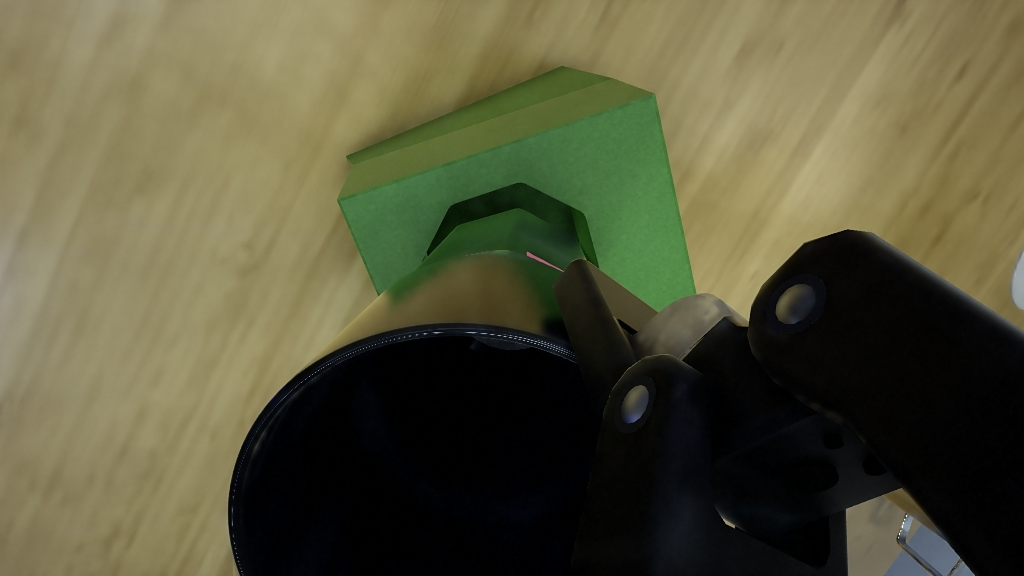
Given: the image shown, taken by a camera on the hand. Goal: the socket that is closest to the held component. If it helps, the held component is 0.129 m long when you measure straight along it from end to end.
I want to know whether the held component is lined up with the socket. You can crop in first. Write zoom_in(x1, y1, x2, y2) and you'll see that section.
zoom_in(260, 6, 830, 576)
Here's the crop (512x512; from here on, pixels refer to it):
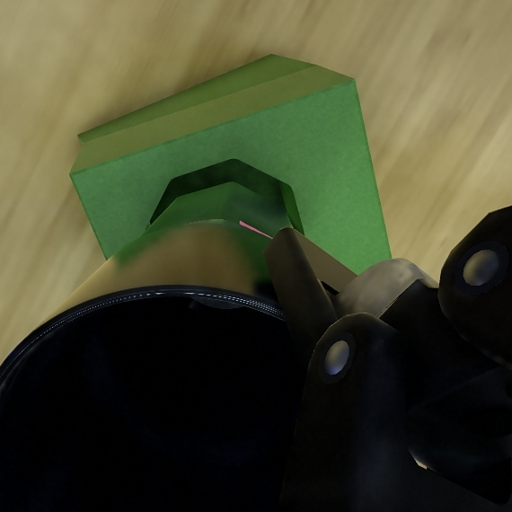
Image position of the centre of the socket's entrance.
(226, 239)
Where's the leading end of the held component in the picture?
(225, 253)
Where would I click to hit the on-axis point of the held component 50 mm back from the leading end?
(216, 306)
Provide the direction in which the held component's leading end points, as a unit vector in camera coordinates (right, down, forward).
[0.05, -0.32, 0.94]
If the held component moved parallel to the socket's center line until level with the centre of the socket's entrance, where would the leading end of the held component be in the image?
(224, 247)
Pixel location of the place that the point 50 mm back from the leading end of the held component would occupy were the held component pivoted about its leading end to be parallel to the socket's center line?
(245, 316)
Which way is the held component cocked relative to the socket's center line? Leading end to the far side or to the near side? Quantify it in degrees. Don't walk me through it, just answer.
far side, 6.5 degrees
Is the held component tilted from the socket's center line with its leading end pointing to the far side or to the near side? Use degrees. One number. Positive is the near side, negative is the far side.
-6.5
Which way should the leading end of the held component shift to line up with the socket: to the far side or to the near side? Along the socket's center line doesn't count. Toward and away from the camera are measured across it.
near side
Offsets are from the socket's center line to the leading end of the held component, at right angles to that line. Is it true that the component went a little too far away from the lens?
Yes
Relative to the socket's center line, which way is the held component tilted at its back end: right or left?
left
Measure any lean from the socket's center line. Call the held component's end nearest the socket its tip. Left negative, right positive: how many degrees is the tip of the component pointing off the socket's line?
8.4°
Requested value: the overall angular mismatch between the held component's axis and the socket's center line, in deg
10.6 degrees
